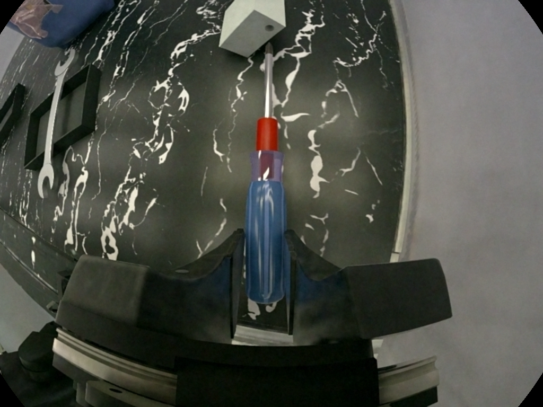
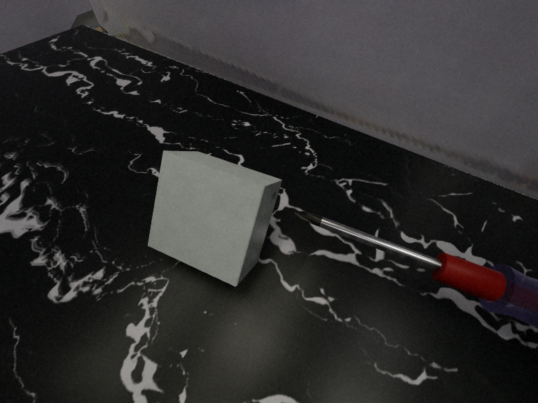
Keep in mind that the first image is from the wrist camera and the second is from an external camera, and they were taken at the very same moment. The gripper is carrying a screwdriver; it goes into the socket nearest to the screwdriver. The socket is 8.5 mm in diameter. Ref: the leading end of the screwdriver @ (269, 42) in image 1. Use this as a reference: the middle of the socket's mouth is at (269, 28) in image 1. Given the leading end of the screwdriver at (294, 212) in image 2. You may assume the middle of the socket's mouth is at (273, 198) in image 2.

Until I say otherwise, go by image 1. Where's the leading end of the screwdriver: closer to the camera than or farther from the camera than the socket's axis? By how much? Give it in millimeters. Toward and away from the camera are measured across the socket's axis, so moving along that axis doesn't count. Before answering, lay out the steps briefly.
Image 1: leading end at (269, 42), socket at (269, 28)
Image 2: leading end at (294, 212), socket at (273, 198)
Let g be the gap along the axis, d the offset away from image 1's camera, and s the offset to the right in image 1
s ≈ -0.1 mm
In image 1 it looks 13.2 mm out along the axis: 0.67 g + 0.74 d = 13.2
In image 2 it looks 14.4 mm out along the axis: 0.97 g + 0.18 d + 0.14 s = 14.4
Solving: g = 13.9 mm, d = 5.3 mm
Answer: farther, 5.3 mm
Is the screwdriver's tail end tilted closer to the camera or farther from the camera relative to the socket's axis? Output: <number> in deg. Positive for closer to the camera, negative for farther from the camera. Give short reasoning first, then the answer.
Leading end at (269, 42)
50 mm back along its center line: (268, 88)
If it were straight, that would be at (269, 88)
The difference has a component of 0.1 px closer to the camera
At about 0.68 px/mm, that's 0.1 / 0.68 = 0.1 mm
Its tail end leans asin(0.1 / 50) = 0° that way
Answer: 0
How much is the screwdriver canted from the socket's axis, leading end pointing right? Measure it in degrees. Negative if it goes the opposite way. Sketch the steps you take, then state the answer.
Leading end at (269, 42)
50 mm back along its center line: (268, 88)
If it were straight, that would be at (269, 88)
The difference has a component of 0.9 px left
At about 1.34 px/mm, that's 0.9 / 1.34 = 0.7 mm
Its tail end leans asin(0.7 / 50) = 1° that way, so its leading end points right
Answer: 1
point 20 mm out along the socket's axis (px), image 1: (269, 43)
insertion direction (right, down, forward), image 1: [0.00, -1.00, 0.04]
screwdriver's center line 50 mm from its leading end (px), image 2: (382, 244)
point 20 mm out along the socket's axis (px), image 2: (306, 210)
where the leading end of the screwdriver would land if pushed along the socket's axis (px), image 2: (272, 204)
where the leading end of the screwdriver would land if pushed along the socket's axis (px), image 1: (269, 32)
